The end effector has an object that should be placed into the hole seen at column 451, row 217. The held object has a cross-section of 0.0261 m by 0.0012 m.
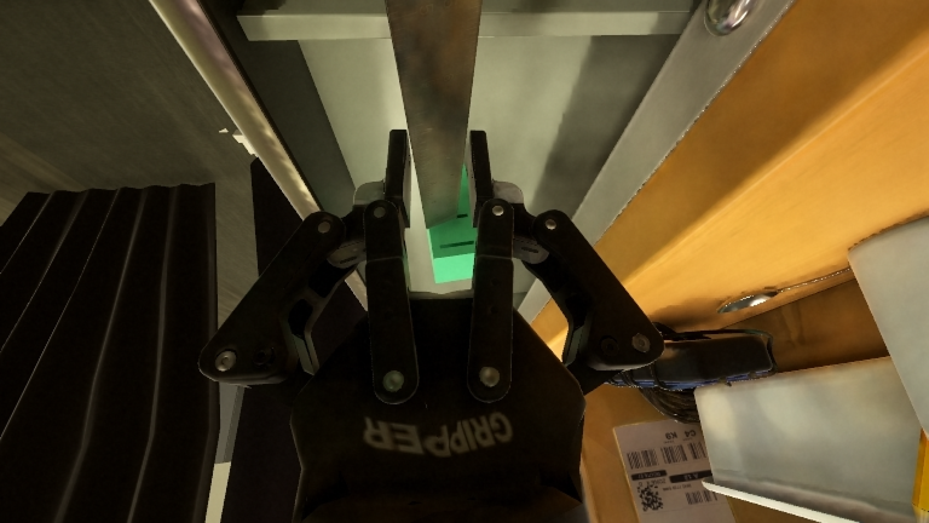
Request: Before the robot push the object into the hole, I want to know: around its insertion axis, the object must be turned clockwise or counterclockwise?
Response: Clockwise

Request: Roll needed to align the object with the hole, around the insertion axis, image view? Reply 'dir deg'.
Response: cw 13

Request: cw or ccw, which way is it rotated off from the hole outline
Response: ccw

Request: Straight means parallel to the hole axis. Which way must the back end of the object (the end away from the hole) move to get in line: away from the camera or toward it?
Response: Away from the camera

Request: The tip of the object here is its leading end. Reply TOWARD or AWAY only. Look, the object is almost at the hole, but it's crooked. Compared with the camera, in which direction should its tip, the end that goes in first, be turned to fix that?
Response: TOWARD

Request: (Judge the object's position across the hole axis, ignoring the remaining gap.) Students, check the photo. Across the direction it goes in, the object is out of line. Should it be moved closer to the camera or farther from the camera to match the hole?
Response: Farther

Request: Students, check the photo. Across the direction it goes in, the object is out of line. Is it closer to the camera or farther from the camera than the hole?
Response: Closer

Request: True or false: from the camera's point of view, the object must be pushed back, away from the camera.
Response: True

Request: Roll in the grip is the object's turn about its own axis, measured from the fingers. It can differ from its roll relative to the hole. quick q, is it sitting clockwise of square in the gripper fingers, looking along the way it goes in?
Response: no

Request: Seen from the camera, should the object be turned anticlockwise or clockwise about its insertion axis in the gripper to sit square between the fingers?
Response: Clockwise

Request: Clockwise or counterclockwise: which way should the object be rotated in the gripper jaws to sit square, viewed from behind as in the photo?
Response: Clockwise

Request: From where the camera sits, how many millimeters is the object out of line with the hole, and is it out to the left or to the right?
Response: 8 mm, to the left

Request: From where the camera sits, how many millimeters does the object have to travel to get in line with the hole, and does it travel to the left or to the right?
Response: 8 mm, to the right

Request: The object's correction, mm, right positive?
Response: 8 mm
